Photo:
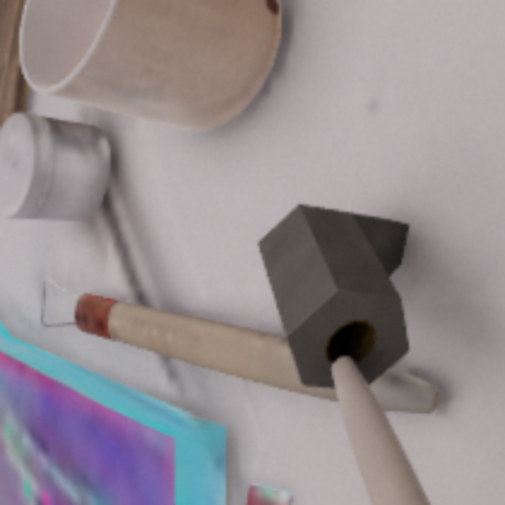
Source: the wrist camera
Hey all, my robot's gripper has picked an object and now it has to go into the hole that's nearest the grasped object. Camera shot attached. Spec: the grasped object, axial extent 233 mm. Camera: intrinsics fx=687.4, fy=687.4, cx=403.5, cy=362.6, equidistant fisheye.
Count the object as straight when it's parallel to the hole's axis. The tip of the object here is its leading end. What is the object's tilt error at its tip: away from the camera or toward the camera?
The tip is off by 5.8° toward the camera.
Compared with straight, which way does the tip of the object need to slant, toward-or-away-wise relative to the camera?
Away from the camera
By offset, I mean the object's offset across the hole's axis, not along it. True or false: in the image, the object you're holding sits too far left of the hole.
True
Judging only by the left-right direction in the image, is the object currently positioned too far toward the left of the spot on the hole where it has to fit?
Yes
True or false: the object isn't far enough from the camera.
False
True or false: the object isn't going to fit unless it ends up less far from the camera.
True
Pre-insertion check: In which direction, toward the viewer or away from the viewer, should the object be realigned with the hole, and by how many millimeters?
Toward the viewer, 4.1 mm
